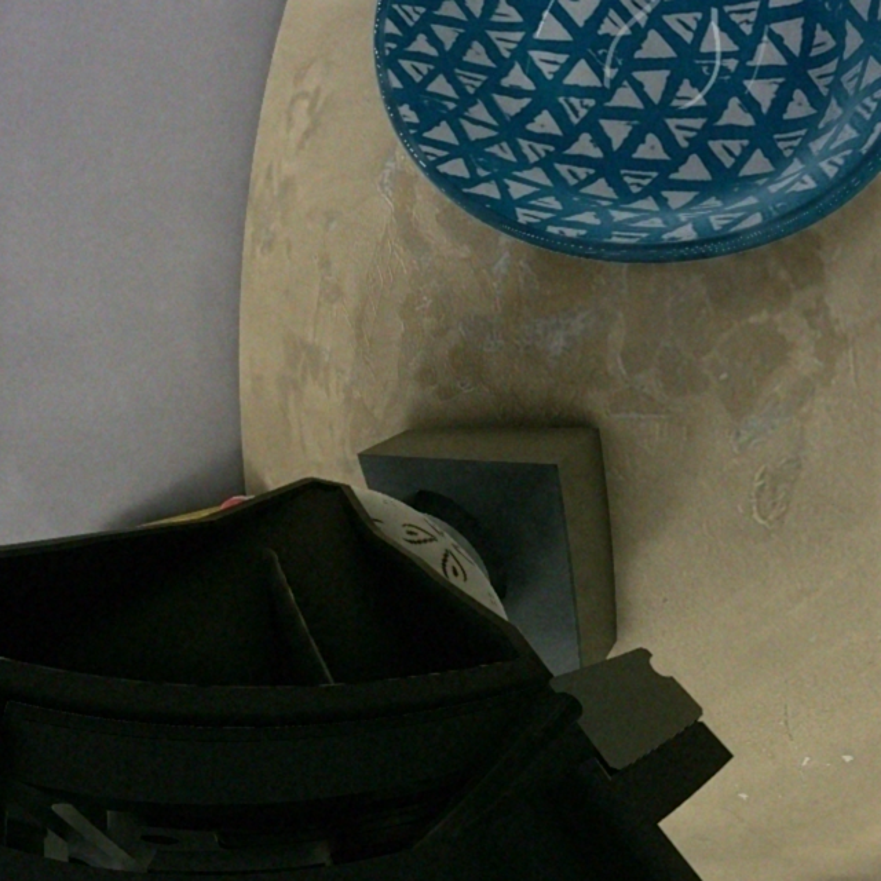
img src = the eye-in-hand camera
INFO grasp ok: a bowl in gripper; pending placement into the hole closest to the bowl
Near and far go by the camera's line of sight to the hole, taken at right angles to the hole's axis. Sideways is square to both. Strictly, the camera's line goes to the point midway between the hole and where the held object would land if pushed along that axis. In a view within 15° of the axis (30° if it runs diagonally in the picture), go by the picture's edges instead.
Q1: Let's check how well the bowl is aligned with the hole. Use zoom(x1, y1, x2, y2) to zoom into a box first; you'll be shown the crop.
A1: zoom(340, 370, 600, 630)
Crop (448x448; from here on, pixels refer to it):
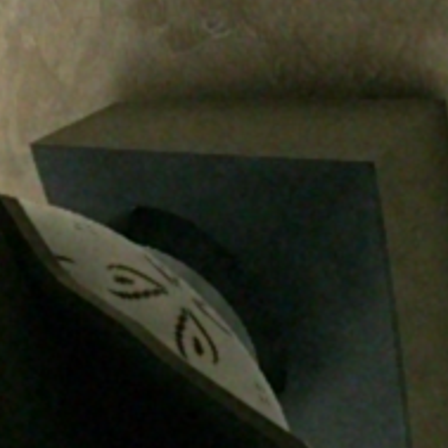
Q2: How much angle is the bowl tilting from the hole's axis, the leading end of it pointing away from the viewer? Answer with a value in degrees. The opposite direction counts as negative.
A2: 2.9
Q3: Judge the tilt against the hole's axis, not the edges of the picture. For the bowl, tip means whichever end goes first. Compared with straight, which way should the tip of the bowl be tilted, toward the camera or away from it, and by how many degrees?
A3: Toward the camera, 2.9°
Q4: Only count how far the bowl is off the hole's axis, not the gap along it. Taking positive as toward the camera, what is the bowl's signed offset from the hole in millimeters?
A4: +7 mm
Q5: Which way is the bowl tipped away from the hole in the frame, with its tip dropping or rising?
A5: rising
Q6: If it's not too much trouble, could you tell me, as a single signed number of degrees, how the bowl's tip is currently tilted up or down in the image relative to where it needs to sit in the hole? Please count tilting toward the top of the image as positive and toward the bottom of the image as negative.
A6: +4.9°
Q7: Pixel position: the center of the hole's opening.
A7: (183, 319)
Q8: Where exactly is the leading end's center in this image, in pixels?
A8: (167, 334)
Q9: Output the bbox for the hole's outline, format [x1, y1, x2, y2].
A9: [96, 207, 286, 419]
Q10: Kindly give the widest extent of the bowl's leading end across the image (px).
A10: 215 px
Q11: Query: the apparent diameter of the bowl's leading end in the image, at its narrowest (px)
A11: 124 px
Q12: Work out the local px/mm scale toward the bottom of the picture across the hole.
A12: 4.1
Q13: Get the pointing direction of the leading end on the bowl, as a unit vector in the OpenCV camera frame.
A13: [0.59, -0.39, 0.71]
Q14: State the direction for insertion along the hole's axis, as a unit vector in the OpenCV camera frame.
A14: [0.66, -0.35, 0.66]
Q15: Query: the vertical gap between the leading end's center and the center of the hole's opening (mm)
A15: 10 mm
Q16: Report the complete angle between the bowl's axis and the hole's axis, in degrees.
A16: 5.7 deg
